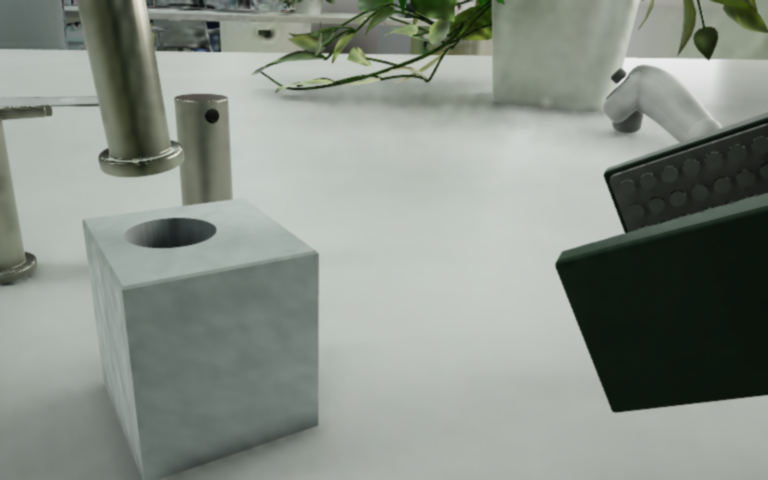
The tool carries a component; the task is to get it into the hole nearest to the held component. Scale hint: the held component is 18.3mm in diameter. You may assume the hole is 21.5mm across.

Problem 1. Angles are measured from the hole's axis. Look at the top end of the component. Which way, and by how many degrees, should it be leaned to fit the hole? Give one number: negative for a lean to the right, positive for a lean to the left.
-5°
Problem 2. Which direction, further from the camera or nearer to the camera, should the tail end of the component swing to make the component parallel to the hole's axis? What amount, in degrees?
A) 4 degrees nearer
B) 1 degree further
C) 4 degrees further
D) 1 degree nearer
C
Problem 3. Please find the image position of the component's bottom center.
[143, 164]
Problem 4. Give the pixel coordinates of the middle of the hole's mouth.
[171, 232]
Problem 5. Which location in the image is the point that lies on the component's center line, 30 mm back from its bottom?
[117, 28]
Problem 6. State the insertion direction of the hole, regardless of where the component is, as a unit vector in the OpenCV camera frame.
[-0.04, 0.94, 0.35]
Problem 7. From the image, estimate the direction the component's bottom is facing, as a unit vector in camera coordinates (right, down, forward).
[0.02, 0.90, 0.43]
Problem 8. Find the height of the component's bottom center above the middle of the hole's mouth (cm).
1.74 cm
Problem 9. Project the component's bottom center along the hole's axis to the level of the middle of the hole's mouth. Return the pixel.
[150, 235]
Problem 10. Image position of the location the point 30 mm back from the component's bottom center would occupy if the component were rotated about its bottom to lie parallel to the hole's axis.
[130, 27]
